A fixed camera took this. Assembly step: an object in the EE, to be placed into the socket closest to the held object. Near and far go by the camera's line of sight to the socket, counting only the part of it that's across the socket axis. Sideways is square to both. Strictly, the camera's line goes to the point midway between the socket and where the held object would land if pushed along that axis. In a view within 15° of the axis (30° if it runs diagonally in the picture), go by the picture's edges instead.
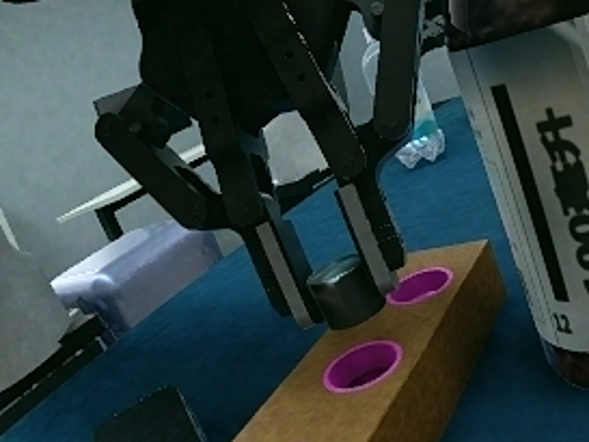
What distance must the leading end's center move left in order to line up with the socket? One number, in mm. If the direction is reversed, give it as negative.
+6.5

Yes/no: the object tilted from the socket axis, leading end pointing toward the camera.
yes

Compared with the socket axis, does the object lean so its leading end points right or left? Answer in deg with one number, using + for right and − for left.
+2

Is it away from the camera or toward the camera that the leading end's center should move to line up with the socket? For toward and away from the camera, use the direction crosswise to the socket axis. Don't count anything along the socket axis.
away

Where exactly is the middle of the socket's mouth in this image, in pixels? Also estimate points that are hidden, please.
(362, 365)

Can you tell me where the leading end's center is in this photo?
(357, 313)

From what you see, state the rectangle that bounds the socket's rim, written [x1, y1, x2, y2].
[328, 343, 396, 388]

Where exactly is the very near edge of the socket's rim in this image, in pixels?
(369, 382)

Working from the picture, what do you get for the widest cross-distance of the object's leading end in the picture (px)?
64

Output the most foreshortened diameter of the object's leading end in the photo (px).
21

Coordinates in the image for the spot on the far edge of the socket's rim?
(355, 349)

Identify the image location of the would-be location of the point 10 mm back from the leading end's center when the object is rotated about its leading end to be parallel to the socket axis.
(346, 288)

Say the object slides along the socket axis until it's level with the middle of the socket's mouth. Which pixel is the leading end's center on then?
(380, 362)
